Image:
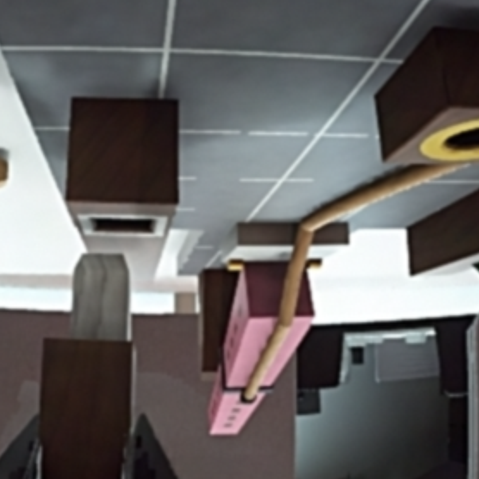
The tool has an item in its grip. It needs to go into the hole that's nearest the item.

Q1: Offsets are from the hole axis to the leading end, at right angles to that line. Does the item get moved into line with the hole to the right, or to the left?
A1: right
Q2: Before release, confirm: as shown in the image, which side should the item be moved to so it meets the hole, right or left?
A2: Right
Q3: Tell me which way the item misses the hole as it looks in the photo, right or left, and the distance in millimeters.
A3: Left, 3 millimeters
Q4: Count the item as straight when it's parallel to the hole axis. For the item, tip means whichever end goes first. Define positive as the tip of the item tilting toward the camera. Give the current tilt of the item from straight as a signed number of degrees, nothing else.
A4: -4
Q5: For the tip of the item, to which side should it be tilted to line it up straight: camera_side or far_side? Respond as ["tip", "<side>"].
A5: ["tip", "camera_side"]
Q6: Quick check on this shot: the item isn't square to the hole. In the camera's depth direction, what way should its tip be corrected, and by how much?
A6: Toward the camera, 4°
